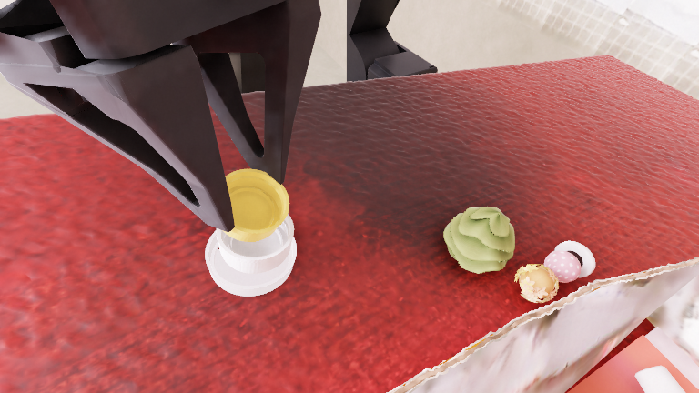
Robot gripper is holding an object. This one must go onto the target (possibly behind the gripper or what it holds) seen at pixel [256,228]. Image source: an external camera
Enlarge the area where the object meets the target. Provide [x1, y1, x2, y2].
[160, 150, 350, 340]
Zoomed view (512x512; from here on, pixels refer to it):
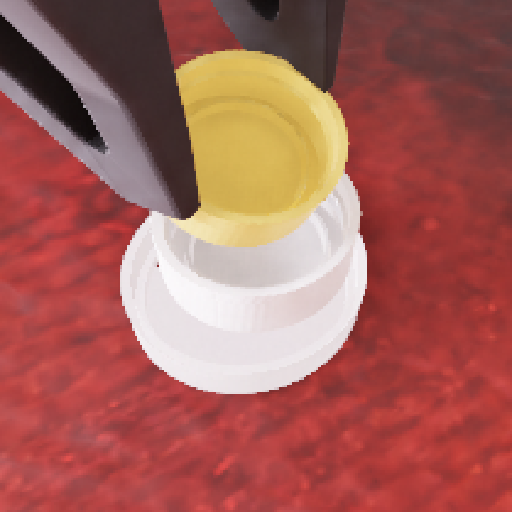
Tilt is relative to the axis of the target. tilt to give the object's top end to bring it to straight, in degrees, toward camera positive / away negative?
-14°
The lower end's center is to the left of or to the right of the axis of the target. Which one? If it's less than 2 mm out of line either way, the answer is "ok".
Left
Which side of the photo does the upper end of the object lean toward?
The right.
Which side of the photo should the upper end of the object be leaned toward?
The left.
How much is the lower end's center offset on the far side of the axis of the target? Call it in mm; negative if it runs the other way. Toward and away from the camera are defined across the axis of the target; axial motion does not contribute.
6.0
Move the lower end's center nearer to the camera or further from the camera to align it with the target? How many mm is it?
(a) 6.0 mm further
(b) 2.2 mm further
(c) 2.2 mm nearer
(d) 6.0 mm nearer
d
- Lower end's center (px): (237, 168)
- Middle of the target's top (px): (258, 210)
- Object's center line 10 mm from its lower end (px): (248, 141)
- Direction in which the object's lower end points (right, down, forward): [-0.41, 0.48, 0.77]
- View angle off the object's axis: 28°
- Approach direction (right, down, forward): [-0.19, 0.69, 0.70]
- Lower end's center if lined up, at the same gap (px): (258, 195)
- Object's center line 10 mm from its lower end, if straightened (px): (236, 129)
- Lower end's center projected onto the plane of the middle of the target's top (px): (237, 184)
